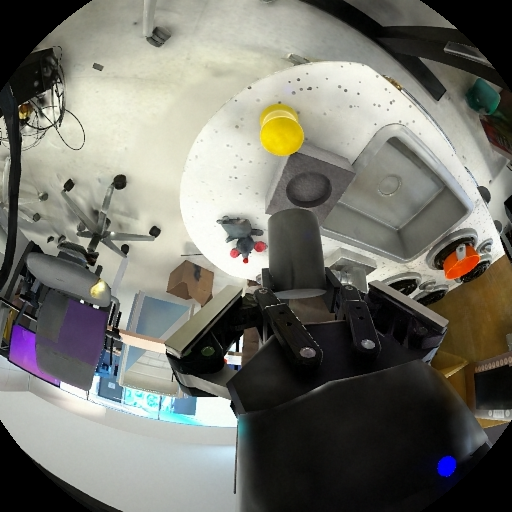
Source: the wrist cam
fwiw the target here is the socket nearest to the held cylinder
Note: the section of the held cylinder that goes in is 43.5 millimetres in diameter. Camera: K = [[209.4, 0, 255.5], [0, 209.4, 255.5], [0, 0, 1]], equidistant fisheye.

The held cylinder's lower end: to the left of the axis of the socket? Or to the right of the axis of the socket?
left

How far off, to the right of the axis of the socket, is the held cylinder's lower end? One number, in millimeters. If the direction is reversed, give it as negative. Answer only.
-19.4

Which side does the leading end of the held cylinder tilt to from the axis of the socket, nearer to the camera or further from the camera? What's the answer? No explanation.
nearer

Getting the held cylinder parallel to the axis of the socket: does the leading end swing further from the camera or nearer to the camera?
further
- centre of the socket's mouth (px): [309, 190]
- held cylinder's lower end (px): [292, 221]
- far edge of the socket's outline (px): [311, 207]
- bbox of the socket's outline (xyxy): [286, 171, 332, 207]
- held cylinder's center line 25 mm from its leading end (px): [295, 249]
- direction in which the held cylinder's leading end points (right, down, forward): [-0.01, -0.94, 0.35]
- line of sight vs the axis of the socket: 39°
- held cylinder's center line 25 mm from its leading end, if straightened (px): [294, 245]
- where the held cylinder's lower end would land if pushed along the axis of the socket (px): [289, 192]
